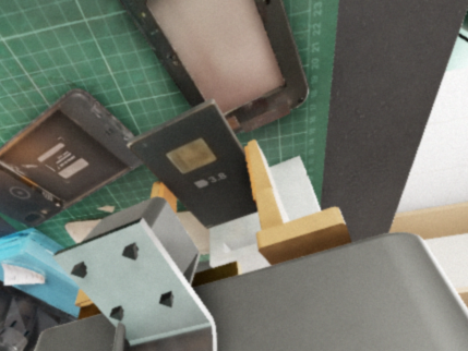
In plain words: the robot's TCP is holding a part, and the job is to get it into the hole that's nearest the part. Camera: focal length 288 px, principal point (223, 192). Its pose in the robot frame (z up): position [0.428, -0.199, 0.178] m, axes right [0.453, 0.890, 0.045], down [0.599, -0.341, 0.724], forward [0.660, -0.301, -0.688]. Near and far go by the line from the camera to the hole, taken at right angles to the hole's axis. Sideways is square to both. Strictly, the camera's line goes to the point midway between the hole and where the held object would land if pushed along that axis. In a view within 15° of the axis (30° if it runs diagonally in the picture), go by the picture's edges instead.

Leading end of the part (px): (239, 215)
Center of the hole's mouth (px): (257, 237)
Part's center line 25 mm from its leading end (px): (220, 191)
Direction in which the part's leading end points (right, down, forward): [0.46, 0.60, 0.66]
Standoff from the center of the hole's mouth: 30.8 mm
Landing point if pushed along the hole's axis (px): (258, 240)
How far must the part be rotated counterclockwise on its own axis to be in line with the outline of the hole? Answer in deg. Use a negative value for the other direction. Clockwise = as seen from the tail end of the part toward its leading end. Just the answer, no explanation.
+1.4
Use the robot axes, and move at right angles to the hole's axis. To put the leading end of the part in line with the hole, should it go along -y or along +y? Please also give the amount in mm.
0.3 mm -y
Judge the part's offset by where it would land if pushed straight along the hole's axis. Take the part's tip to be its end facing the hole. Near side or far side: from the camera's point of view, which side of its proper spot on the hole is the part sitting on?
Near side
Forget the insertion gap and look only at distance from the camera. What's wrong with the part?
Too close to the camera.
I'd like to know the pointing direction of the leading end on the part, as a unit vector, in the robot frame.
[1.00, 0.01, 0.00]
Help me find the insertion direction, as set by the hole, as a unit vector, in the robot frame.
[1.00, 0.00, 0.00]
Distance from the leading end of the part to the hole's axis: 2.6 mm
